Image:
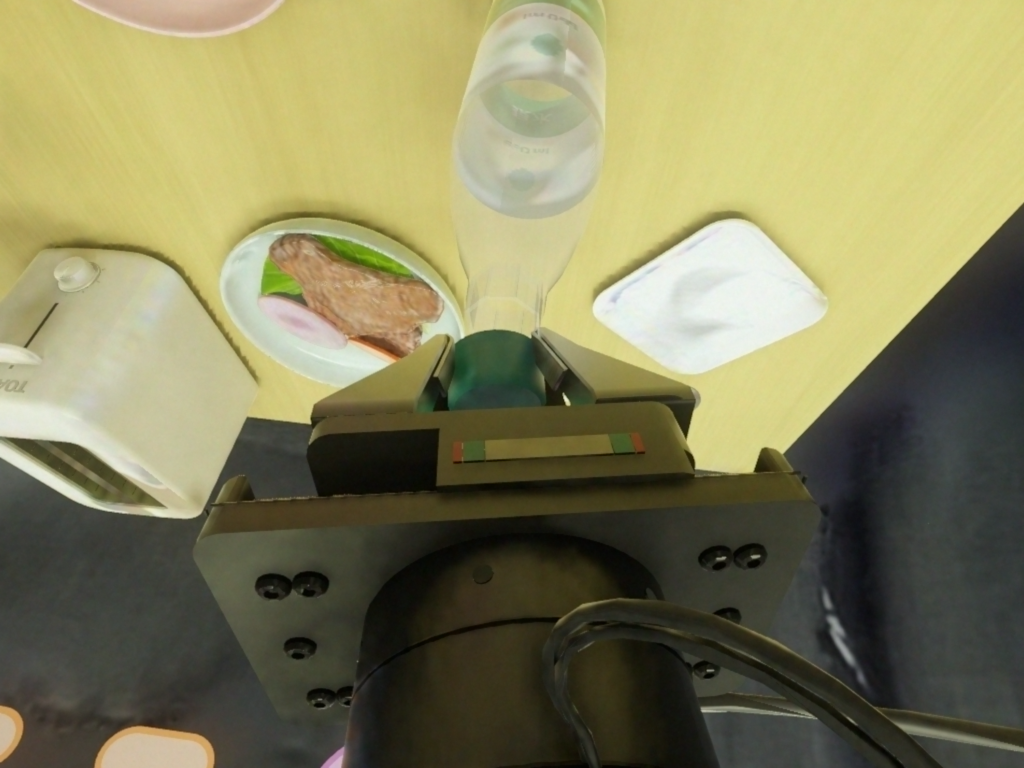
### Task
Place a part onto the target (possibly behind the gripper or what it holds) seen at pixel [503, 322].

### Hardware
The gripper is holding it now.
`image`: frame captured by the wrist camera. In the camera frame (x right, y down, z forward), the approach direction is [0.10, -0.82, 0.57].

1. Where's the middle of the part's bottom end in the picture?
x=495, y=361
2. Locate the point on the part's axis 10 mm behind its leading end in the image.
x=496, y=386
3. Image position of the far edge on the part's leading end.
x=491, y=389
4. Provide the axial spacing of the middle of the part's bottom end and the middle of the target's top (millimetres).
7.8
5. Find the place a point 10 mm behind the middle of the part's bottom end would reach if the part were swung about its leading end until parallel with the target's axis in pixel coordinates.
x=491, y=386
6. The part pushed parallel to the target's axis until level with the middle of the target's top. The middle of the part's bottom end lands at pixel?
x=498, y=343
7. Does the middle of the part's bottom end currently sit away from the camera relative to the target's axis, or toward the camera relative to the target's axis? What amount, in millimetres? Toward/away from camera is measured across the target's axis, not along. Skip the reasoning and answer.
10.8 mm away
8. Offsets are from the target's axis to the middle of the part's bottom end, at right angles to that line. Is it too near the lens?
No
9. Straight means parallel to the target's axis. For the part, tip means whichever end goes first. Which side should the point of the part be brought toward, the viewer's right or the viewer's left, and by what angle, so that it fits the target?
The viewer's right, 9°
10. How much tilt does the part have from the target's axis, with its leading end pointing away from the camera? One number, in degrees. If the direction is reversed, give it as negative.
2
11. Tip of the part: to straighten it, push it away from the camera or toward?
Toward
